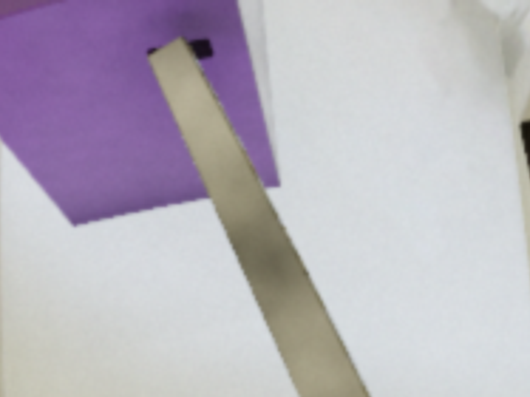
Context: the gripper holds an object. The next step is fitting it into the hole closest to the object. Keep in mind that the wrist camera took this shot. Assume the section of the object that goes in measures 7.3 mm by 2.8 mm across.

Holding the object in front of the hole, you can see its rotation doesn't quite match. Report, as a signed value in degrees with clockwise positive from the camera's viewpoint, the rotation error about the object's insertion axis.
-12 degrees

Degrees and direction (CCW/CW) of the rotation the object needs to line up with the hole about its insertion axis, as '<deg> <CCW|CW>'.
12 CW

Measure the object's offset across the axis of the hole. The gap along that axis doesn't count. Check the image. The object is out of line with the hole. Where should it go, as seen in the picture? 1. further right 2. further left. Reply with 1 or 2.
1

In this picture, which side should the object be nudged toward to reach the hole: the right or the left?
It should be nudged toward the right.

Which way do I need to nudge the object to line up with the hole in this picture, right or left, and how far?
Right, 1.9 mm

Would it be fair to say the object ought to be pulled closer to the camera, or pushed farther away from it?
pushed

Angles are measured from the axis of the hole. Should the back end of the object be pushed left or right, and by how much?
Left, 17°

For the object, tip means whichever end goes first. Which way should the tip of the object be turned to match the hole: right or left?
Right

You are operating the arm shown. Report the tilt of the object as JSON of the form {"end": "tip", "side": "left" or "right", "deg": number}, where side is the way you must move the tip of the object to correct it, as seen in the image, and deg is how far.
{"end": "tip", "side": "right", "deg": 17}
